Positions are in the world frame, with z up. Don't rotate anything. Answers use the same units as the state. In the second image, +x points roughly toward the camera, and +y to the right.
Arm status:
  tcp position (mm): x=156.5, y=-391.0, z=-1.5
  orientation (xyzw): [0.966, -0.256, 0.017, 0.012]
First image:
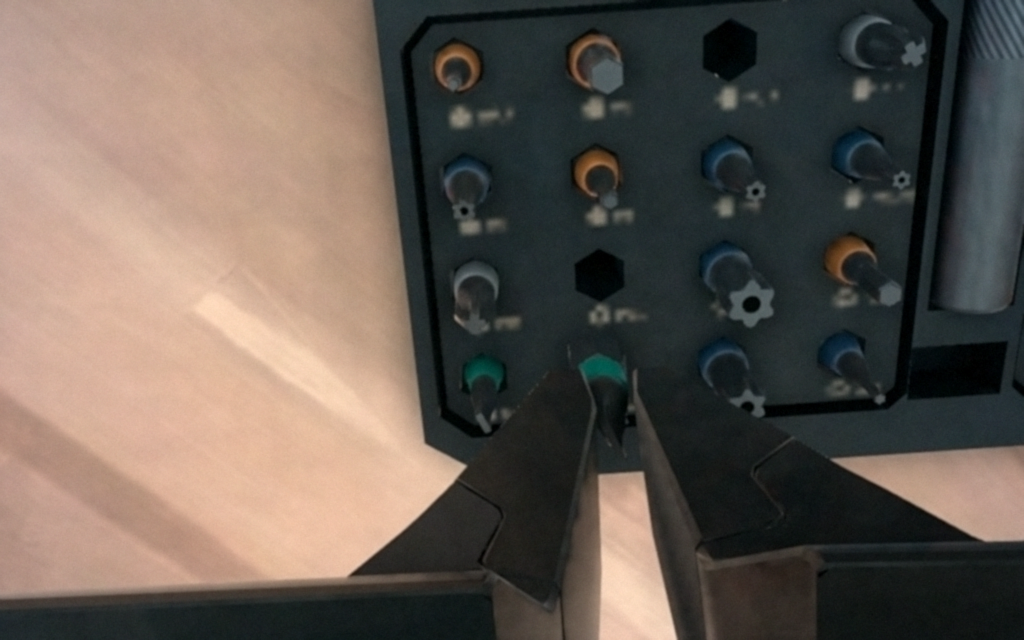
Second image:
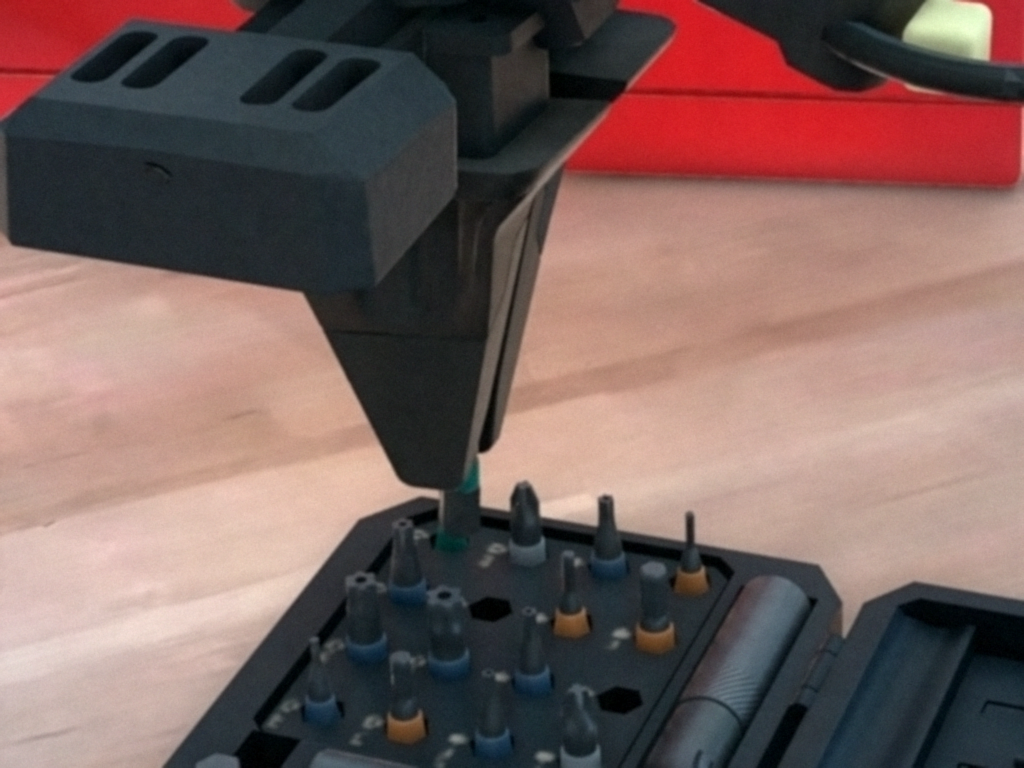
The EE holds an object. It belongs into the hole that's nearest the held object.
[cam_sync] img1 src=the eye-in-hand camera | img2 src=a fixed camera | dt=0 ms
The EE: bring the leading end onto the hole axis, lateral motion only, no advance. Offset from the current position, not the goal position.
x=5.2, y=3.8, z=0.0
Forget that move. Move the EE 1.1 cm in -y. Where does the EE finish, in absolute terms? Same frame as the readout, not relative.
x=156.5, y=-402.0, z=-1.5
